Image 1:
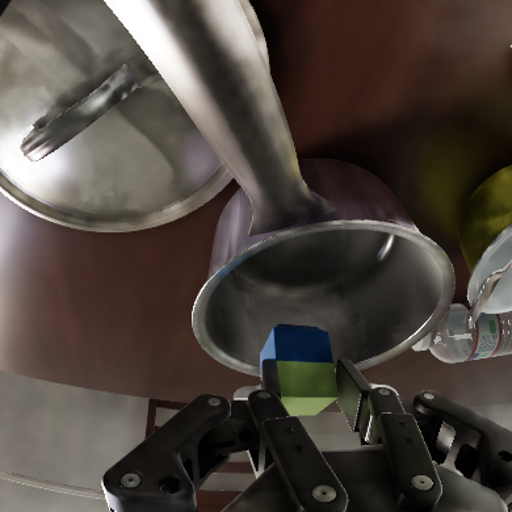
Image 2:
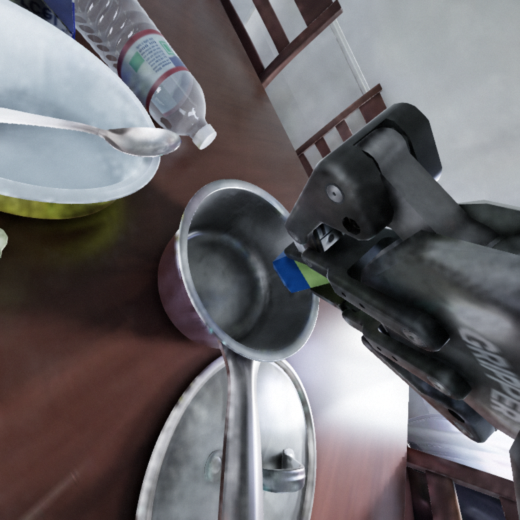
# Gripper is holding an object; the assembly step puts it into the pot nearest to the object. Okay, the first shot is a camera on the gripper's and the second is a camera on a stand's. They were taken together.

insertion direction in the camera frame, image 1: [-0.04, -0.81, 0.59]
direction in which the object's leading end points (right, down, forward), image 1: [-0.03, -0.81, 0.58]

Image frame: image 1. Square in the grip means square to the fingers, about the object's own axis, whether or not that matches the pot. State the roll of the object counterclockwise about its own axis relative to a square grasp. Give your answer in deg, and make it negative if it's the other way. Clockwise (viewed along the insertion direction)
-10
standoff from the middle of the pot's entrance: 2.3 mm
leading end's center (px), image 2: (285, 270)
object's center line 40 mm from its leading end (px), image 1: (298, 401)
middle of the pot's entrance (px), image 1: (328, 323)
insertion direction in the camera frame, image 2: [-0.68, 0.32, 0.66]
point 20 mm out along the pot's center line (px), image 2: (283, 253)

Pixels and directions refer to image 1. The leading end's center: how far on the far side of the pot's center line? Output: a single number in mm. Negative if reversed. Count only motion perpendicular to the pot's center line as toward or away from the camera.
4.5
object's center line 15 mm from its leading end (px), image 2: (298, 265)

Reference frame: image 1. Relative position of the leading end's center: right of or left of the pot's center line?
left

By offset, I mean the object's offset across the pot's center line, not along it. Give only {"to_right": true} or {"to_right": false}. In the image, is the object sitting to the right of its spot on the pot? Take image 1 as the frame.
{"to_right": false}
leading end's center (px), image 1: (291, 336)
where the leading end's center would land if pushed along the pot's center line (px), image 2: (283, 271)
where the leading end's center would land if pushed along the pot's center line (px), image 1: (291, 333)
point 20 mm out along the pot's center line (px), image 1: (333, 354)
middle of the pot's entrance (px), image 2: (266, 261)
